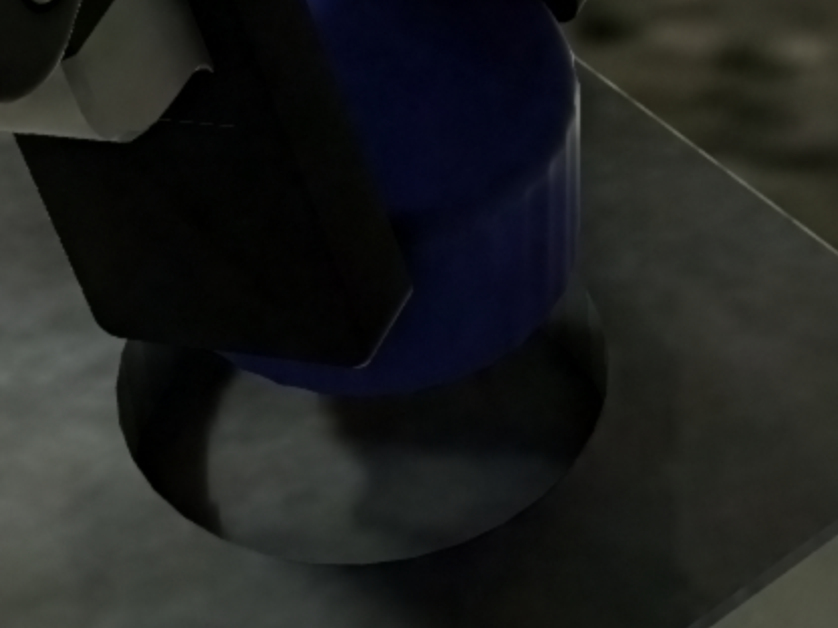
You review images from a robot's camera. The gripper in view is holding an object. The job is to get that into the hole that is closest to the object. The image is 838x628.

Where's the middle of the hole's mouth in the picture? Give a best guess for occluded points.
(360,372)
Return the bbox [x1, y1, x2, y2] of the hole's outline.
[115, 195, 609, 564]
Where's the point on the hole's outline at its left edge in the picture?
(116,403)
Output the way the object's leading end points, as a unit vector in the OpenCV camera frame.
[0.07, 0.64, 0.77]
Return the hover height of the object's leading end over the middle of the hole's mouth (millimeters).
7
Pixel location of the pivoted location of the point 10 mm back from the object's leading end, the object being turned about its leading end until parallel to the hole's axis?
(351,133)
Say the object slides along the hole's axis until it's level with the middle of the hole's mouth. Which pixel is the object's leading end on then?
(371,298)
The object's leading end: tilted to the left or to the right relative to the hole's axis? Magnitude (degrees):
4 degrees left
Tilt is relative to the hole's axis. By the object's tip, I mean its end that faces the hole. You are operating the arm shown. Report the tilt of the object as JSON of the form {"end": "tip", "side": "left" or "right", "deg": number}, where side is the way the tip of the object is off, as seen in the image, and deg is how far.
{"end": "tip", "side": "left", "deg": 4}
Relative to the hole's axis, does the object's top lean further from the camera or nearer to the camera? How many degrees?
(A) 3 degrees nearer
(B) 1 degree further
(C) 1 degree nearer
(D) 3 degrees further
A
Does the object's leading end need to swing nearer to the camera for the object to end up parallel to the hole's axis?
yes
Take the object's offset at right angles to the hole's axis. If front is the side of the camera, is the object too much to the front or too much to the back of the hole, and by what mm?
Too much to the back, 7 mm.
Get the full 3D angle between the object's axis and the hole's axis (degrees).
5
